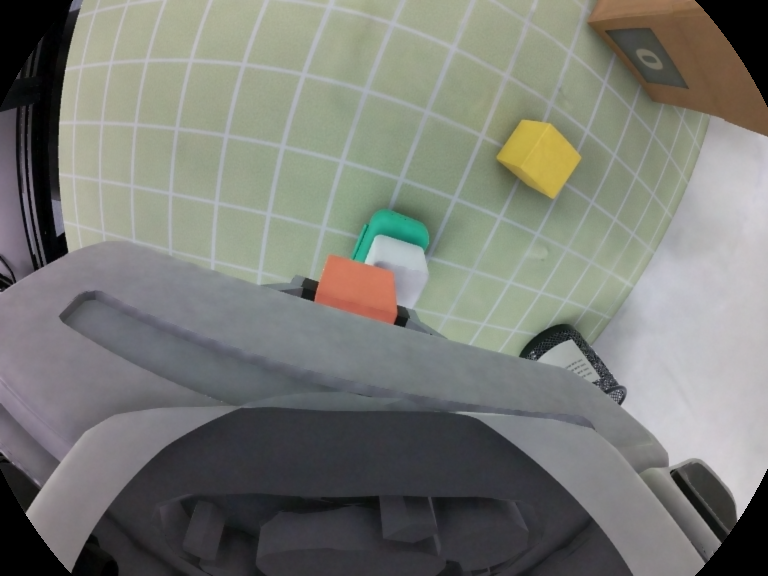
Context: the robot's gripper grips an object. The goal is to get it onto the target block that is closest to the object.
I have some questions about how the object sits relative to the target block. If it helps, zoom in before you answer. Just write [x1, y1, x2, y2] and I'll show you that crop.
[210, 140, 480, 410]
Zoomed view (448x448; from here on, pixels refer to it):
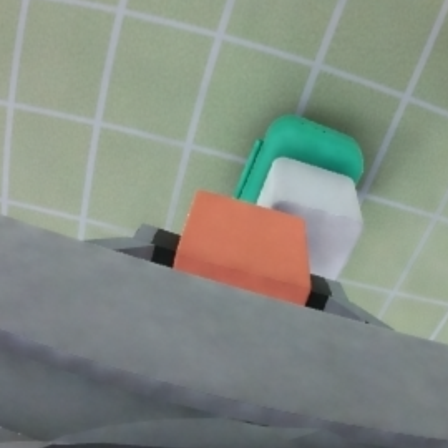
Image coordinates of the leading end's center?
(238, 249)
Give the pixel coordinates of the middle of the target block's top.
(303, 250)
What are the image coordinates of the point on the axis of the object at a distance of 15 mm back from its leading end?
(233, 277)
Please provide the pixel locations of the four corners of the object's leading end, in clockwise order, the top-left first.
(196, 188), (306, 216), (275, 302), (178, 278)
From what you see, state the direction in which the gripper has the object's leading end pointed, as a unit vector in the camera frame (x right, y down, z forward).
[0.01, -0.55, 0.84]
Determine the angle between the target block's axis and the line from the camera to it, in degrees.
35 degrees
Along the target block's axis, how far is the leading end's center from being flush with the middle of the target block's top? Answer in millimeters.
4.3 mm
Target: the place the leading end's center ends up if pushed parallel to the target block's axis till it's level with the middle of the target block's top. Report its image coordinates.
(238, 242)
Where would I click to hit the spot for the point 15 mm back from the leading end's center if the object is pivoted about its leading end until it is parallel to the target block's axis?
(238, 277)
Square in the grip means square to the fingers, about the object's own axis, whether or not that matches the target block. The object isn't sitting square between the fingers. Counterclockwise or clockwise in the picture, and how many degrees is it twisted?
Counterclockwise, 4°
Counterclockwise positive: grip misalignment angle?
+4°
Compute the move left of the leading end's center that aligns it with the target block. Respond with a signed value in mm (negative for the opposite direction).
-21.2
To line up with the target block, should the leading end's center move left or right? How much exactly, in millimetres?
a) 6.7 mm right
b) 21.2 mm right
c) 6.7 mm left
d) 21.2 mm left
b
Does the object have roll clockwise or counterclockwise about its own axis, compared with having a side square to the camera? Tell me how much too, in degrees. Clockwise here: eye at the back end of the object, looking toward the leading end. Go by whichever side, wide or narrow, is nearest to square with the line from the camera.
clockwise, 5 degrees
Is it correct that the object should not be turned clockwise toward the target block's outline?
No
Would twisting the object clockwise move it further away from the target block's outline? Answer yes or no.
No
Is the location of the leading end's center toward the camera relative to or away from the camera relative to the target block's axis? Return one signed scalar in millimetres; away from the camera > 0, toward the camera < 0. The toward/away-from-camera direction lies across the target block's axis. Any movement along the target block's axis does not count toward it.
-5.8
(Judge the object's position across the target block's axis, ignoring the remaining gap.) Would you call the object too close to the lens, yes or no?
Yes
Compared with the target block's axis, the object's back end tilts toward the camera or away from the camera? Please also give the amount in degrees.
toward, 1 degree
